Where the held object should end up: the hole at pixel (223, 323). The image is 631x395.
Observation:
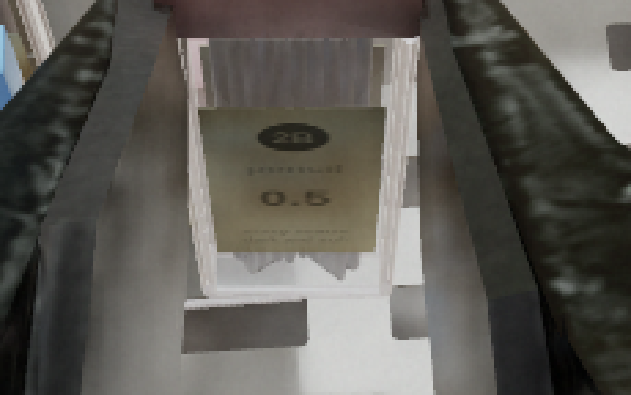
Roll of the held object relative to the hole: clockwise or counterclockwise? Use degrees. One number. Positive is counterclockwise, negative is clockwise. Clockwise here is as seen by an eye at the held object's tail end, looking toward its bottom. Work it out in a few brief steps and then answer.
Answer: Across its bottom, its midline runs from [203, 272] to [391, 271]
Matched to the hole, that would run from [203, 277] to [391, 266]
So it's rolled about 3° clockwise
Answer: -3
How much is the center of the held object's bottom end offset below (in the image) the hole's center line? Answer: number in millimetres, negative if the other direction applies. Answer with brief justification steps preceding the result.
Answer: Bottom at [297, 271], hole at [223, 323]
Gap along the axis ≈ 18.6 mm
Pushed straight in, it lands at [301, 321]
Its miss has a component of 2.2 px toward the top of the picture
Scale that way ≈ 9.55 px/mm
Offset = 2.2 / 9.55 = 0.2 mm
Answer: -0.2
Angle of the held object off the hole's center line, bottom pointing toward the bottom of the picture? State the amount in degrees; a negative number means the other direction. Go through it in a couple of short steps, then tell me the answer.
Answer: Bottom at [297, 271]
50 mm back along its center line: [292, 74]
If it were straight, that would be at [284, 86]
The difference has a component of 11.9 px toward the top of the picture
At about 12.52 px/mm, that's 11.9 / 12.52 = 1.0 mm
Its tail end leans asin(1.0 / 50) = 1° that way, so its bottom points toward the bottom of the picture
Answer: 1
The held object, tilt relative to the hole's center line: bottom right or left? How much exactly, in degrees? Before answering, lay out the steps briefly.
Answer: Bottom at [297, 271]
50 mm back along its center line: [292, 74]
If it were straight, that would be at [284, 86]
The difference has a component of 7.0 px right
At about 13.33 px/mm, that's 7.0 / 13.33 = 0.5 mm
Its tail end leans asin(0.5 / 50) = 1° that way, so its bottom points left
Answer: left, 1°
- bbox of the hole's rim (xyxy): [137, 292, 308, 355]
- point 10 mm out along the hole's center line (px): [218, 297]
